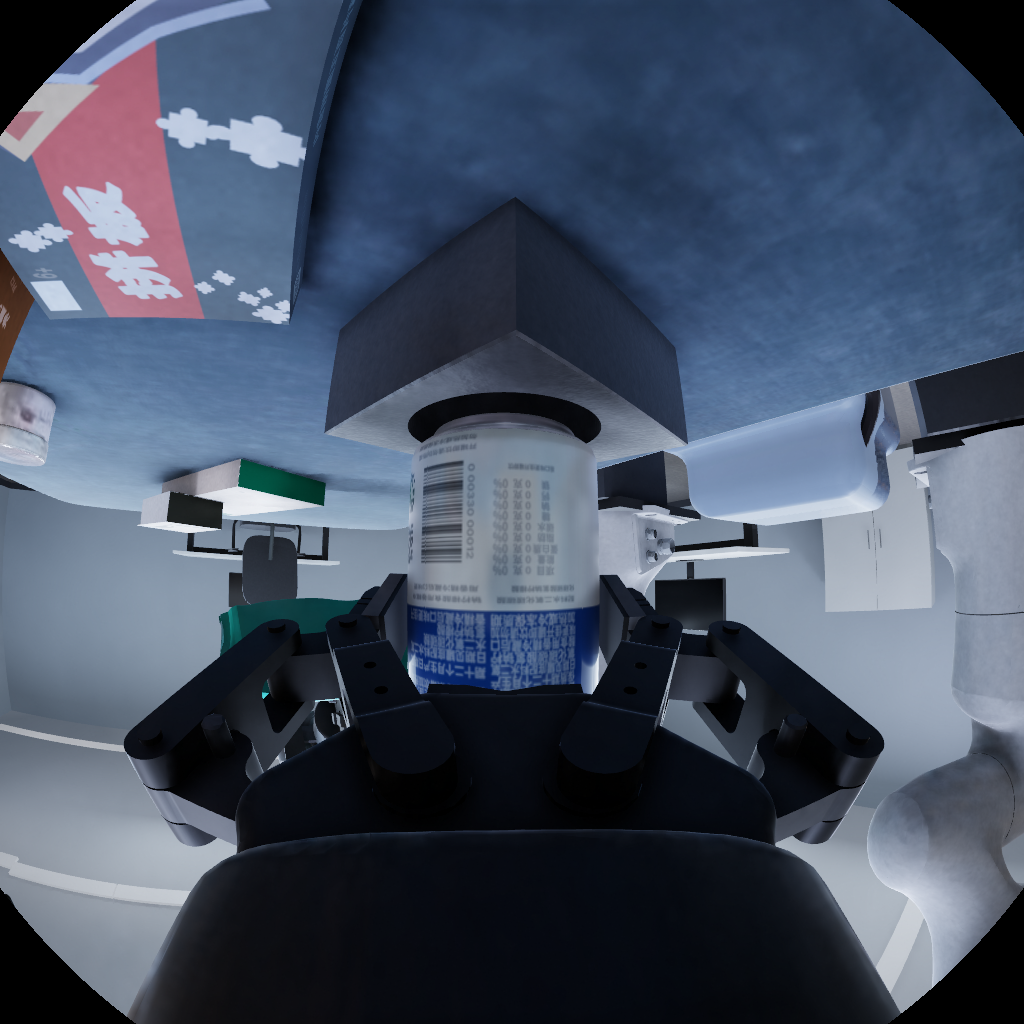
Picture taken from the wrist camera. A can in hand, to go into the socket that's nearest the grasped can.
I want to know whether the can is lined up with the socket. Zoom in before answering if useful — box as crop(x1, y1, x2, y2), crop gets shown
crop(290, 280, 720, 710)
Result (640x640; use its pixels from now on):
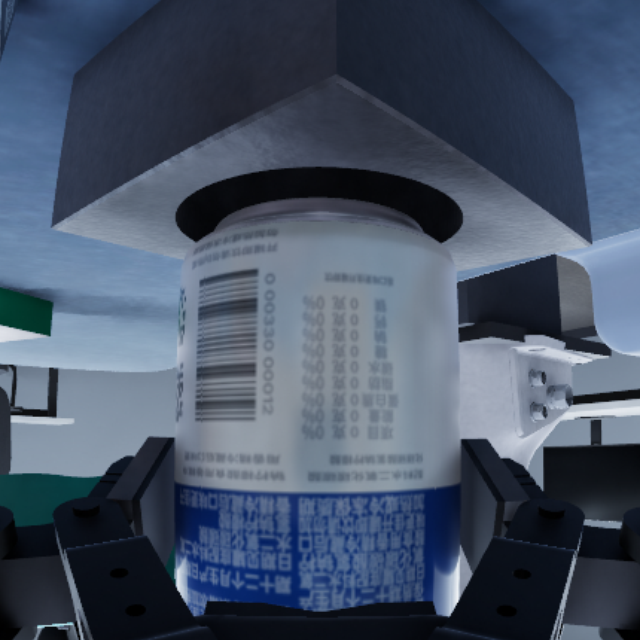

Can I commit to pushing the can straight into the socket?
Not yet. Shift the can 3 mm nearer to the camera. Then guide it straight in.
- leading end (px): [318, 233]
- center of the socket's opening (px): [319, 225]
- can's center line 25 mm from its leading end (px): [318, 337]
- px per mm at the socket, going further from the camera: 1.4
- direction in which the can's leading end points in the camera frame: [0.00, -0.99, 0.15]
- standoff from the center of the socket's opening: 1 mm
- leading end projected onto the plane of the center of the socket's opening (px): [318, 229]
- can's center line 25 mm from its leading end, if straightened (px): [318, 337]
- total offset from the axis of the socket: 3 mm
